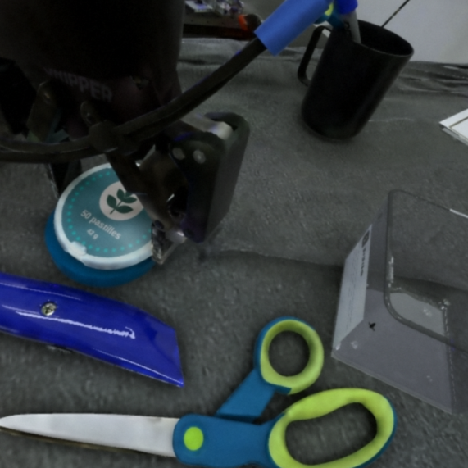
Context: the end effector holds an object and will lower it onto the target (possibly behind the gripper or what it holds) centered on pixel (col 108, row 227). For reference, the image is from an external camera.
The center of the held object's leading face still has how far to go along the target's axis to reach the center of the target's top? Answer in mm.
14 mm
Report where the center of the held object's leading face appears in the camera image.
(116,212)
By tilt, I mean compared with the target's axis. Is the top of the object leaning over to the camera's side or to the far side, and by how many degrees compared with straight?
To the camera's side, 10 degrees.
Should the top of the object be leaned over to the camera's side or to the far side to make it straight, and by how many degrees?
To the far side, 10 degrees.
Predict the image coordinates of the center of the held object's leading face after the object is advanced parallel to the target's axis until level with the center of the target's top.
(117,225)
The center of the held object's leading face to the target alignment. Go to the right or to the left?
left
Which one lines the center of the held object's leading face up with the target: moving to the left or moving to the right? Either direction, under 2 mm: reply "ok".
left
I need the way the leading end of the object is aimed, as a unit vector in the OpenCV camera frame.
[-0.02, 0.45, 0.89]
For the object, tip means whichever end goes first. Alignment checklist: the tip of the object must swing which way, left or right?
left
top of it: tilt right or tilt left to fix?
right
